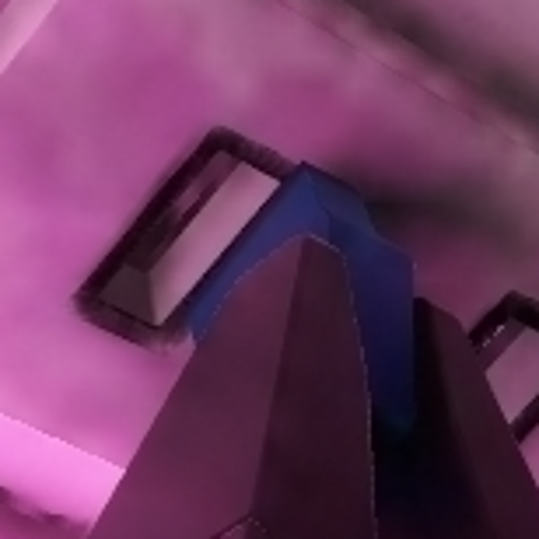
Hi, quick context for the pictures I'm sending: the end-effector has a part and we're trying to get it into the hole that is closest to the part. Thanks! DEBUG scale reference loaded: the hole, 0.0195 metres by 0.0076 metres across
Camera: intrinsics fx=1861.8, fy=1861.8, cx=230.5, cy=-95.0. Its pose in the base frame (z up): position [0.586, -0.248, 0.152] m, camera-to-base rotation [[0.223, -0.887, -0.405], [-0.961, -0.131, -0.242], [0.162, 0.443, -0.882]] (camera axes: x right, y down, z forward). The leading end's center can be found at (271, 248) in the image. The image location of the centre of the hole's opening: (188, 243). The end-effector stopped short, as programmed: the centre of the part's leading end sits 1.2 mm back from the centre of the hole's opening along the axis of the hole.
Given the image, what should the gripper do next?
Move the part 7.1 mm left and 2.2 mm towards the camera. Then push it straight in.
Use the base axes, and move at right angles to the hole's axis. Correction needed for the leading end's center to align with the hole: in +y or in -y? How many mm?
7.4 mm +y
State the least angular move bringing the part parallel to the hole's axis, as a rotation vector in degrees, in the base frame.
[0, -1, 0]
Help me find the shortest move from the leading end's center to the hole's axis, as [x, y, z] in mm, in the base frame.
[-1.0, 7.4, 0.0]
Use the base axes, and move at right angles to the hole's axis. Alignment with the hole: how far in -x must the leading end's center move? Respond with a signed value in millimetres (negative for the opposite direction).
+1.0
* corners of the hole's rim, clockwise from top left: (219, 148), (285, 184), (159, 333), (92, 301)
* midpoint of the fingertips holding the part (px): (329, 297)
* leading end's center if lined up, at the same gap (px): (190, 250)
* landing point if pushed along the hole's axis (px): (268, 241)
